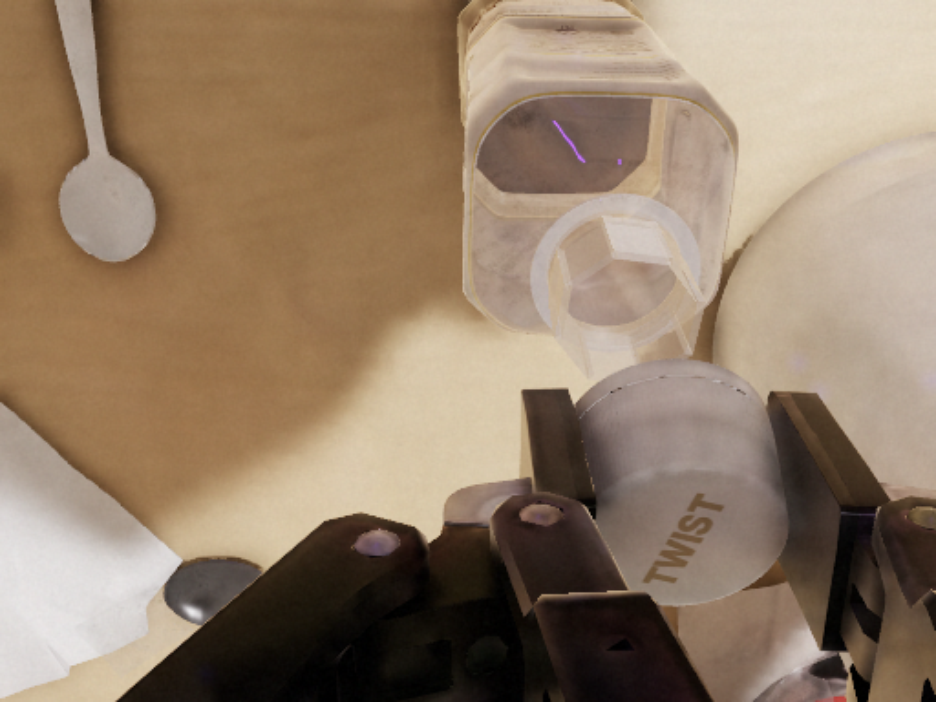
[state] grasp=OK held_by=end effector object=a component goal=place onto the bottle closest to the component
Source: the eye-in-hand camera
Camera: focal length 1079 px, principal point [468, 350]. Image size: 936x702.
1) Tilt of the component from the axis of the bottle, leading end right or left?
right

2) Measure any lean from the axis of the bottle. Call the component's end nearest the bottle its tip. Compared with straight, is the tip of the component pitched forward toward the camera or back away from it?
The tip is pitched forward toward the camera.

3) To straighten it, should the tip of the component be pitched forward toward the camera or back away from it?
The tip should be pitched back away from the camera.

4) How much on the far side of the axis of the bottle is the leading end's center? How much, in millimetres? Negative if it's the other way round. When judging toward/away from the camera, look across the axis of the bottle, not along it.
+8.3

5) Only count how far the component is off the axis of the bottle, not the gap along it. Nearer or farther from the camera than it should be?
farther
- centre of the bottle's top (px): [629, 320]
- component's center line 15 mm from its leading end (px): [678, 508]
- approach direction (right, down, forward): [0.00, -0.45, 0.90]
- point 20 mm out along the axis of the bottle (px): [646, 374]
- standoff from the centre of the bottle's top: 26.6 mm
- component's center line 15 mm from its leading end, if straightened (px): [681, 492]
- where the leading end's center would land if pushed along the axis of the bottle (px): [640, 361]
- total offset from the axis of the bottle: 8.3 mm
